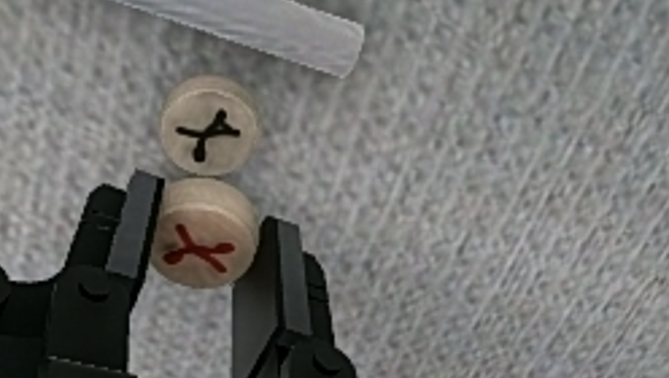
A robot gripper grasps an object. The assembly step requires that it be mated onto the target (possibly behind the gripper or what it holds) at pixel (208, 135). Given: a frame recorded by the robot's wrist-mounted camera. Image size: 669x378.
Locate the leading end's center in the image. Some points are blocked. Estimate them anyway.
(203, 217)
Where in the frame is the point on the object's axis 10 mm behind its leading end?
(198, 247)
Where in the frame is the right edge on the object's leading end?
(256, 223)
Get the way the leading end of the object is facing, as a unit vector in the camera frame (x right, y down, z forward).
[0.08, -0.60, 0.80]
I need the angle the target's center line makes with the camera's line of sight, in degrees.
27°
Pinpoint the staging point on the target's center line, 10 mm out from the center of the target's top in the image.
(207, 155)
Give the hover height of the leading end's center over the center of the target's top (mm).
23.2 mm
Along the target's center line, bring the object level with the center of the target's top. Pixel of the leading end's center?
(207, 166)
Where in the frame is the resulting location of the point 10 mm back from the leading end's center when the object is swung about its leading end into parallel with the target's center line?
(200, 243)
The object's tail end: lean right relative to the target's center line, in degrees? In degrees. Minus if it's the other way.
-2
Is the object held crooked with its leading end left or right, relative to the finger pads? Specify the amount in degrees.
0°
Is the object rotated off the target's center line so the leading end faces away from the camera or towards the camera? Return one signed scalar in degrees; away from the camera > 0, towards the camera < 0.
-7
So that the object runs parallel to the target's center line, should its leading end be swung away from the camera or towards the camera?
away
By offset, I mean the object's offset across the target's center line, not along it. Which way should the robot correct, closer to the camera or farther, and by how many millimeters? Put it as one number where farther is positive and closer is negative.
-8.5 mm
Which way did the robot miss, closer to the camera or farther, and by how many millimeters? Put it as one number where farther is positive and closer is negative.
+8.5 mm
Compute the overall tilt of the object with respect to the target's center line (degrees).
7°
